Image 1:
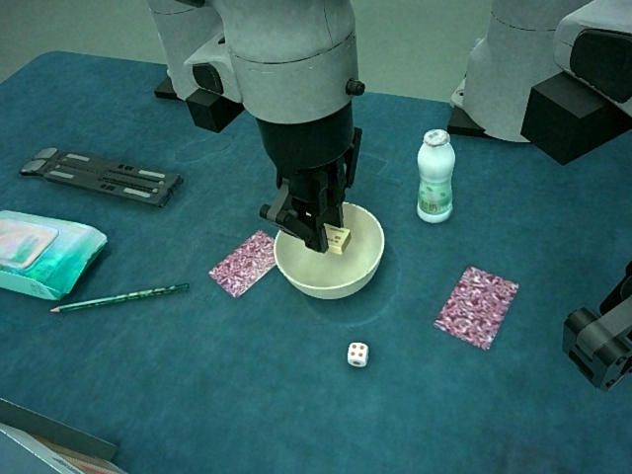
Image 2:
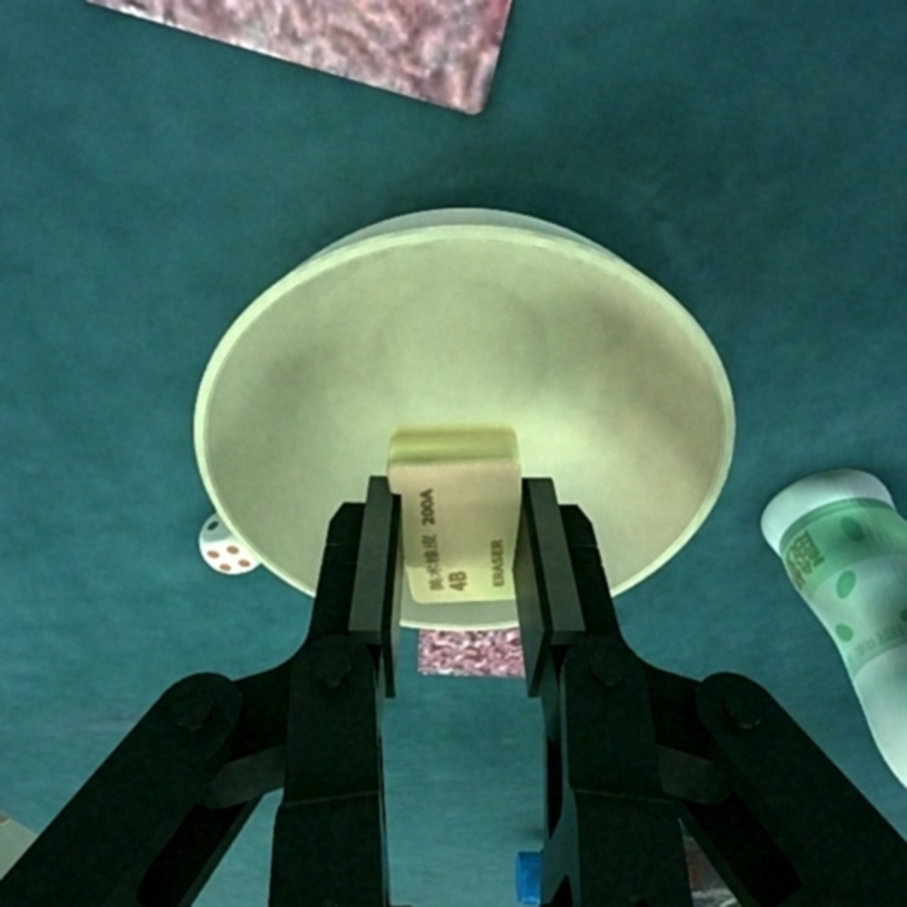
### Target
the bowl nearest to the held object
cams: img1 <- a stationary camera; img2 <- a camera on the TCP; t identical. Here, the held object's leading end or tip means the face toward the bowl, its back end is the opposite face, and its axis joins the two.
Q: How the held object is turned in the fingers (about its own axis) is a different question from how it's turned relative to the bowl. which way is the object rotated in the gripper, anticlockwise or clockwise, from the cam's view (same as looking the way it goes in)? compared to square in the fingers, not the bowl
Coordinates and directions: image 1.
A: anticlockwise
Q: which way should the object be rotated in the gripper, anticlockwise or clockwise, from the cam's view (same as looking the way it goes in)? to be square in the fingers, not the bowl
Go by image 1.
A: clockwise
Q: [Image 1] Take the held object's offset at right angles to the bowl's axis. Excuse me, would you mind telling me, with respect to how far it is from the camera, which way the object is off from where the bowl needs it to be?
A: Too near the camera
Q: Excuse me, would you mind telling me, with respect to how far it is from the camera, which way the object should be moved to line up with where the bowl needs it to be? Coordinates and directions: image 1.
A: Farther from the camera
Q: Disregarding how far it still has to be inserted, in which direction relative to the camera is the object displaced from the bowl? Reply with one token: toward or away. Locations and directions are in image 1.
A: toward
